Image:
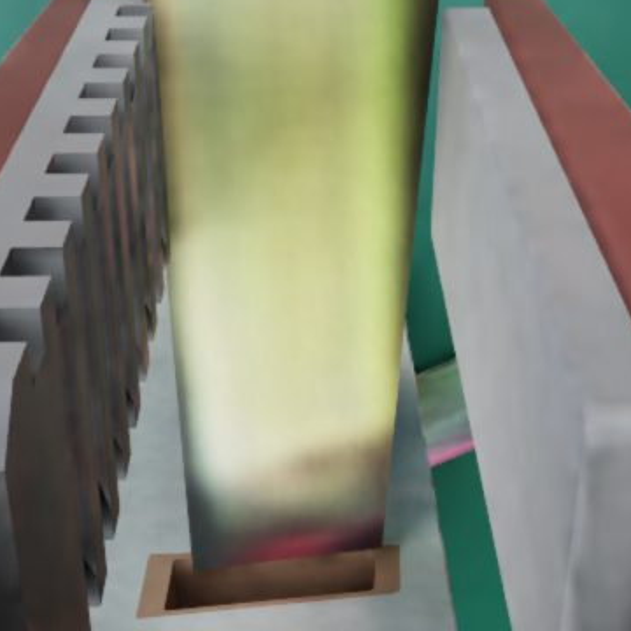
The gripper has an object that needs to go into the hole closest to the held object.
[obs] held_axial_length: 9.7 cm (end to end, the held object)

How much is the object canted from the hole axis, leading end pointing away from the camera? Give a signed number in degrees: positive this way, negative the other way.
5.6
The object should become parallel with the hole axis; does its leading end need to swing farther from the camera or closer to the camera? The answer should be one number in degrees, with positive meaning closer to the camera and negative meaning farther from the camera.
5.6
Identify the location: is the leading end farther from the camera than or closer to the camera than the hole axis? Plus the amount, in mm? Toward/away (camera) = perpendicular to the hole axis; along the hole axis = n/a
2.6 mm farther
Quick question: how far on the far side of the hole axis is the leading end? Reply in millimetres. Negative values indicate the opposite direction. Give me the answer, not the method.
2.6
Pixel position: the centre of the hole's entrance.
(273, 579)
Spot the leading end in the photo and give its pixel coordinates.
(290, 544)
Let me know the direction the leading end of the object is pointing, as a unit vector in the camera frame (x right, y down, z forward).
[-0.03, 0.85, 0.53]
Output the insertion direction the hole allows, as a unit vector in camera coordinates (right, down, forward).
[-0.02, 0.90, 0.44]
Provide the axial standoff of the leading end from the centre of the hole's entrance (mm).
1.5
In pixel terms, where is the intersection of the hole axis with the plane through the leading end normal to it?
(272, 569)
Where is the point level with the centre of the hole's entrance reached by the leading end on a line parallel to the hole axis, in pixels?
(290, 555)
